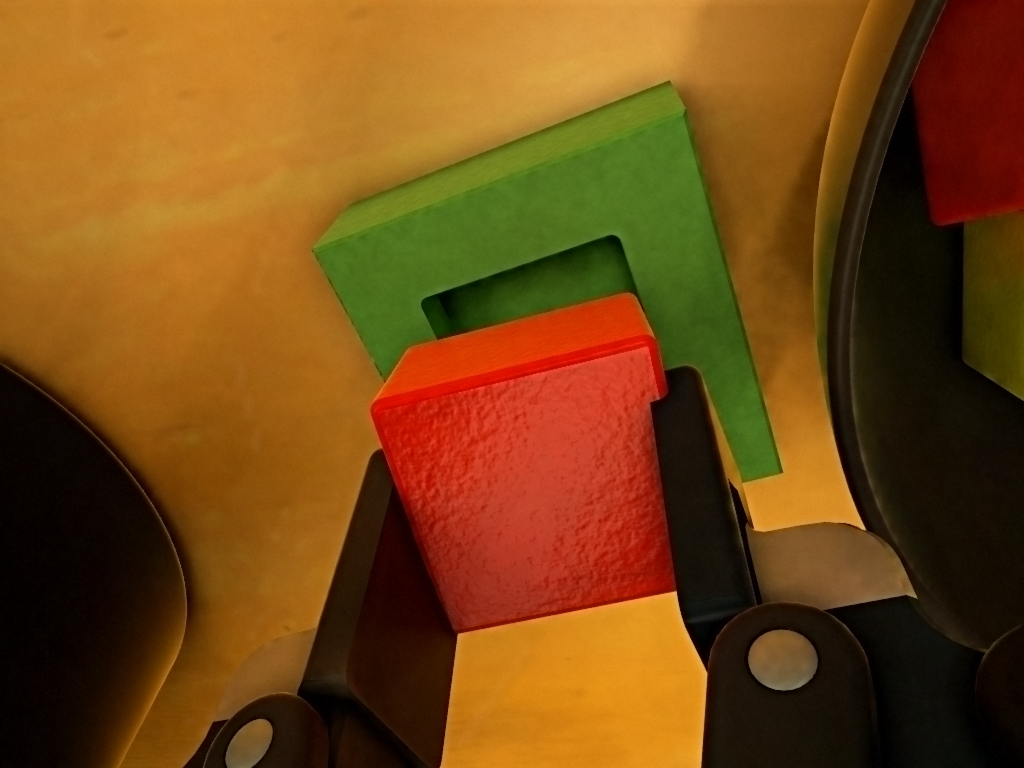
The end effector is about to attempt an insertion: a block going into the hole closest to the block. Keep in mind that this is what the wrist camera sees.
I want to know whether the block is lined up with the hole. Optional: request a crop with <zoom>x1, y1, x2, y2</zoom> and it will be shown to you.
<zoom>280, 90, 840, 650</zoom>
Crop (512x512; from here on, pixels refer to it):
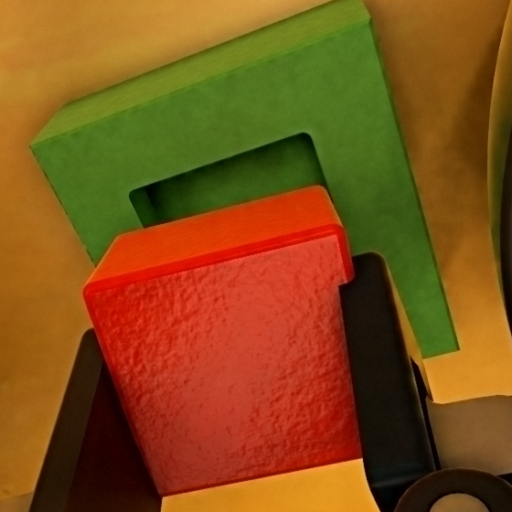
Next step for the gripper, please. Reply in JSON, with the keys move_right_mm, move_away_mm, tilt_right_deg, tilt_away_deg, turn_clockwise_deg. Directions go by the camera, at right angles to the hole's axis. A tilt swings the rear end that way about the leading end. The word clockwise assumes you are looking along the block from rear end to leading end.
{"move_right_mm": -0.2, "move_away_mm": -0.1, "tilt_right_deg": -1, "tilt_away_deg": 12, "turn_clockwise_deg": -6}
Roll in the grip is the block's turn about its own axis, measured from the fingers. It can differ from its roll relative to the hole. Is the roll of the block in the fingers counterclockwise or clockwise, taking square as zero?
Clockwise
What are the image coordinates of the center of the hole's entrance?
[247, 241]
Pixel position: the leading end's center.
[243, 305]
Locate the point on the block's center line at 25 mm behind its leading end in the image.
[241, 373]
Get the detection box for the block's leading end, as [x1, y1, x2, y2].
[113, 181, 367, 413]
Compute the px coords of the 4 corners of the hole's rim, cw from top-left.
[126, 192], [308, 129], [362, 289], [196, 334]
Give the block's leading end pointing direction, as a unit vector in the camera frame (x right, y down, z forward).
[0.06, -0.33, 0.94]
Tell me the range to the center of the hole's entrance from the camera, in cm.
13.8 cm
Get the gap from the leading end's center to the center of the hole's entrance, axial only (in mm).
22.3 mm
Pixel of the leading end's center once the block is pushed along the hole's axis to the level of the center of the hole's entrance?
[248, 242]
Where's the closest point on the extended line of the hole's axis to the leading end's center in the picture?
[242, 304]
